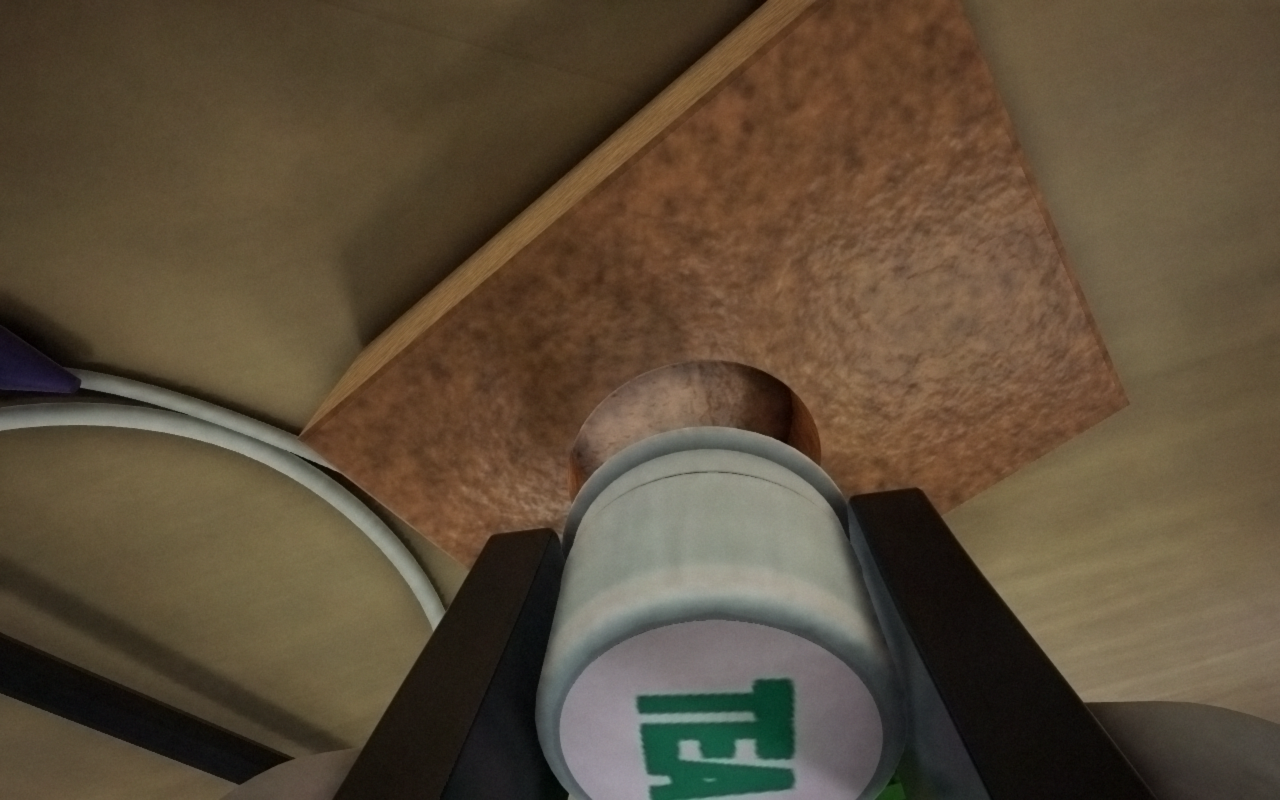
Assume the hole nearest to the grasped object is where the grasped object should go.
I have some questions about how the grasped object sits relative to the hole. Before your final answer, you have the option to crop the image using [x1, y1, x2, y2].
[250, 70, 980, 800]
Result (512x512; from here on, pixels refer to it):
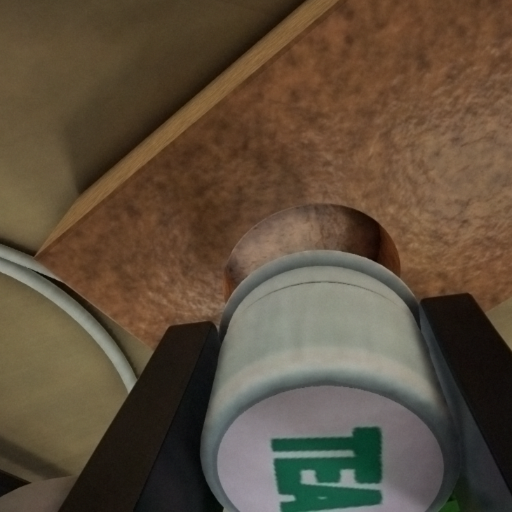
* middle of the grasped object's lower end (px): (320, 341)
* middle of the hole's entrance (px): (312, 284)
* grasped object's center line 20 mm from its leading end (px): (327, 445)
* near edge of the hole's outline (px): (291, 207)
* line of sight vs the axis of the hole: 37°
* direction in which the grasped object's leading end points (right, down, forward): [0.06, -0.40, 0.92]
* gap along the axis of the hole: 23.3 mm
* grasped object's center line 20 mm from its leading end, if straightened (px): (351, 455)
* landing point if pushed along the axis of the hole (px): (300, 263)

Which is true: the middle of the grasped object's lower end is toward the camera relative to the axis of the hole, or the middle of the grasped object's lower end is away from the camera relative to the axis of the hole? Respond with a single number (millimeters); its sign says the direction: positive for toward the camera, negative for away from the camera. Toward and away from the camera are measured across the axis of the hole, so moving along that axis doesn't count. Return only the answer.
6.1

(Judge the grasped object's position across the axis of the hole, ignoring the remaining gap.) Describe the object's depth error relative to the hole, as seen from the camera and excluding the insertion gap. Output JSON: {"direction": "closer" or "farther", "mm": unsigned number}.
{"direction": "closer", "mm": 6.1}

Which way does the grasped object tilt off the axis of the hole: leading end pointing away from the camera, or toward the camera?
away

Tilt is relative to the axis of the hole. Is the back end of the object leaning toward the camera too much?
Yes

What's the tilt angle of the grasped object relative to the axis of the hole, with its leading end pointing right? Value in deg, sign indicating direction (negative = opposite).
7

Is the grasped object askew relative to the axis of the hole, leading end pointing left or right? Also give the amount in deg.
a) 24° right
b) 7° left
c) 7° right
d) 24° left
c

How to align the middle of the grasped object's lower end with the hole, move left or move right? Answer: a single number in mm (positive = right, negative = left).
1.3
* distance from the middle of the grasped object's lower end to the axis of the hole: 6.2 mm
